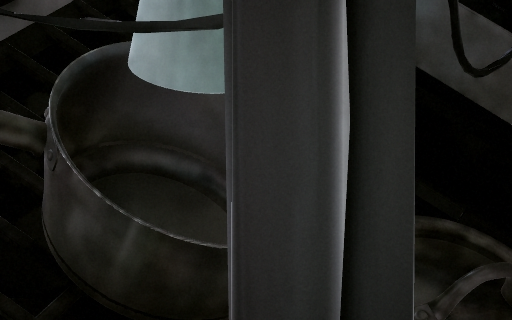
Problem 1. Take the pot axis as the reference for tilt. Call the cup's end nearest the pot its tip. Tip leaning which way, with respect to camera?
Toward the camera.
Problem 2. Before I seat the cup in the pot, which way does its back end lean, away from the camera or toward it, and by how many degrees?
Away from the camera, by 13.3 degrees.
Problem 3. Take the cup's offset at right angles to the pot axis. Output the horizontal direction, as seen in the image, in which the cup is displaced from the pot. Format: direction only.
left
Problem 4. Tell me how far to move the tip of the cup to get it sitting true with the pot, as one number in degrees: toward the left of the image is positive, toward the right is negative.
15.6°
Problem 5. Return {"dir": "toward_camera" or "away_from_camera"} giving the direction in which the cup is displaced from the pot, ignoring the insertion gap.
{"dir": "away_from_camera"}
